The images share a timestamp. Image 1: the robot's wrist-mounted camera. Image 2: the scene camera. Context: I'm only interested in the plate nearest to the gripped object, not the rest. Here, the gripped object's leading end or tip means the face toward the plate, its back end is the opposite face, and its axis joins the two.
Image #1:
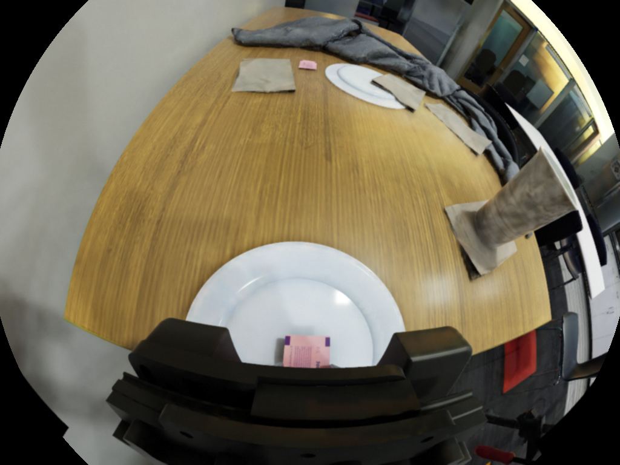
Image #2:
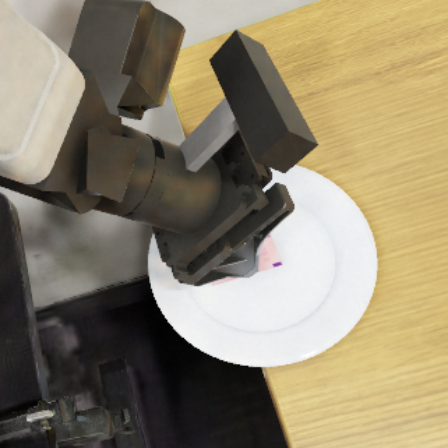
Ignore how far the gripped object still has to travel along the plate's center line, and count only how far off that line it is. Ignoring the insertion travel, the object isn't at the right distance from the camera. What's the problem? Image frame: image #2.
It's too close to the camera.
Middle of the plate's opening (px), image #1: (301, 355)
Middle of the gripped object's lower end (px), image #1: (306, 374)
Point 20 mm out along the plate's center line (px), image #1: (306, 358)
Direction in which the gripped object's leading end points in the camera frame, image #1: [-0.02, 0.42, 0.91]
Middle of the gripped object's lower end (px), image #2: (241, 259)
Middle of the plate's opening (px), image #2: (257, 255)
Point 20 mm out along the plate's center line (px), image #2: (256, 246)
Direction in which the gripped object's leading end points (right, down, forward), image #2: [0.30, 0.52, 0.80]
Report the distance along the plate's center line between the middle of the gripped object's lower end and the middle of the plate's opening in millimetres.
Unclear from this far: probably 0 to 52 mm. A closer look would settle it.
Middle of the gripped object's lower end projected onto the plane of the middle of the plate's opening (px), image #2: (241, 263)
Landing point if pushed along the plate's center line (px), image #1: (304, 372)
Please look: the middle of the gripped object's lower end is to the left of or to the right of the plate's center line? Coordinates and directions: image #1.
Right
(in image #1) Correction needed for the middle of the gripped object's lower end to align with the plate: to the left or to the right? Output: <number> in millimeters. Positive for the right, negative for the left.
-2.0
